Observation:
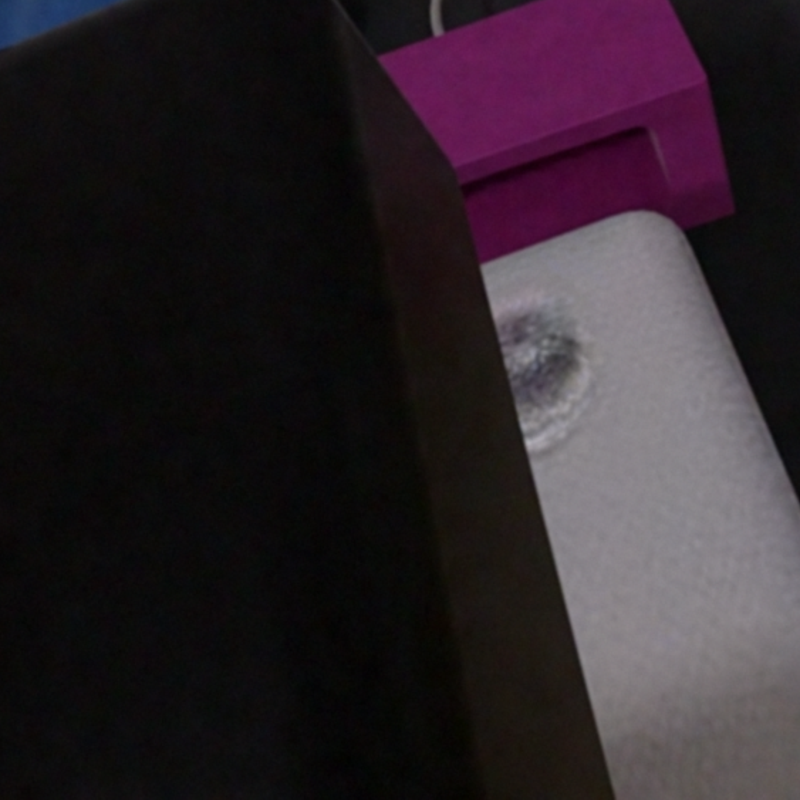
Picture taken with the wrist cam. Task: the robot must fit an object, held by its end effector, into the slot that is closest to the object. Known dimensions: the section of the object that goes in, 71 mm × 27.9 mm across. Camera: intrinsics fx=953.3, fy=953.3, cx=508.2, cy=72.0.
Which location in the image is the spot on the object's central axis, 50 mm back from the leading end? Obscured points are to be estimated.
(578, 499)
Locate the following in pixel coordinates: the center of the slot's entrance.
(523, 207)
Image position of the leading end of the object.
(526, 281)
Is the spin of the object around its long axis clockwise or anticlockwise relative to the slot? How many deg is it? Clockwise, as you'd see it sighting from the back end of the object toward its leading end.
Anticlockwise, 1.8°
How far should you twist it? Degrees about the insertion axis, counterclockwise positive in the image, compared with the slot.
-1.8
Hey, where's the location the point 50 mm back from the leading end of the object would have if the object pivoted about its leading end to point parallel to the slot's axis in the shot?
(579, 508)
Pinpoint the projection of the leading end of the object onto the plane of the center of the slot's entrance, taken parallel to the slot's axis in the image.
(500, 170)
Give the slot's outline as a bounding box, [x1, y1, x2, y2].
[361, 119, 674, 286]
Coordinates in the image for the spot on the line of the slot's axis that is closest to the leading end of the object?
(550, 316)
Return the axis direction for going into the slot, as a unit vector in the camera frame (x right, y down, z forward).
[-0.18, -0.66, 0.73]
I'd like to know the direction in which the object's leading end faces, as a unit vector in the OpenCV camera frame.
[-0.17, -0.61, 0.78]
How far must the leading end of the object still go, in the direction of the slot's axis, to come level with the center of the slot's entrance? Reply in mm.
33.1 mm
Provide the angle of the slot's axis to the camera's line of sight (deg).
50.8°
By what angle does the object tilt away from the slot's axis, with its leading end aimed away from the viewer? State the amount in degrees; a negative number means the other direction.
3.7
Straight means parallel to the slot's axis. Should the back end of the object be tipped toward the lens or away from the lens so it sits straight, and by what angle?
Away from the lens, 3.7°
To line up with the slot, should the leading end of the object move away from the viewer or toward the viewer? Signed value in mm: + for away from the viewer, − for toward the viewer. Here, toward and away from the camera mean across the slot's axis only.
15.7
